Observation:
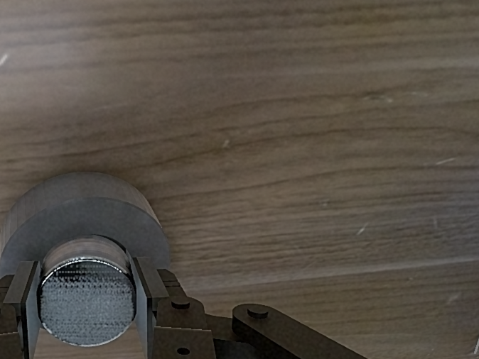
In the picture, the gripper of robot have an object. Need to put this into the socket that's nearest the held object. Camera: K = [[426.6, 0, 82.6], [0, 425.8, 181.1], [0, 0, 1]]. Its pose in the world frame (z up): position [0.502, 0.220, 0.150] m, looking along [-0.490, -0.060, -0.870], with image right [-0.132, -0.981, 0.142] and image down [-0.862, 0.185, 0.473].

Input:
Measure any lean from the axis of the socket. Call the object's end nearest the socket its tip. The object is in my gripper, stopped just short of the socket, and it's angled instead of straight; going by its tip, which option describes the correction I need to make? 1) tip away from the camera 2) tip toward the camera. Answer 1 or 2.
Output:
2
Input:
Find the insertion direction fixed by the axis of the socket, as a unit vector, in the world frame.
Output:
[0.00, 0.00, -1.00]
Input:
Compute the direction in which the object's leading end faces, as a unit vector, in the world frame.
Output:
[-0.22, -0.10, -0.97]
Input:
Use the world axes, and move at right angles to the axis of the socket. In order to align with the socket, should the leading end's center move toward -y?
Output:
Yes
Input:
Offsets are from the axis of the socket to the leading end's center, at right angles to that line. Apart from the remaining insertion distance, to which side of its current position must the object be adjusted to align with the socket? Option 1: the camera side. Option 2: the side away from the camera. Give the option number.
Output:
2
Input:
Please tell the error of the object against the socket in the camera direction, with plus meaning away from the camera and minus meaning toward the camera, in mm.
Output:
-4 mm
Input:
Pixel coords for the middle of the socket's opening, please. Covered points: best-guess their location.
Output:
(86,272)
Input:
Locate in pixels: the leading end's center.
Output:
(86,276)
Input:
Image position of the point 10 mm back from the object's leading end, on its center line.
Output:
(86,290)
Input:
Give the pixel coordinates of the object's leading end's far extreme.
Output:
(93,316)
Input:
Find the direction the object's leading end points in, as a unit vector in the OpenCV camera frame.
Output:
[-0.01, -0.29, 0.96]
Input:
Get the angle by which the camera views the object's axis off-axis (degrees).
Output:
29.2
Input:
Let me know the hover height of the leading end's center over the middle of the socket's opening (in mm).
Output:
6
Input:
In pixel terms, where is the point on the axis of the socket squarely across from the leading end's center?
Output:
(89,283)
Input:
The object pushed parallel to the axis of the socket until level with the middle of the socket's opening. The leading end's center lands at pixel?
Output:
(83,266)
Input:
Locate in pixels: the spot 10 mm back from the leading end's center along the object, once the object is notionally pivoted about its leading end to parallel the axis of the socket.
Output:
(90,295)
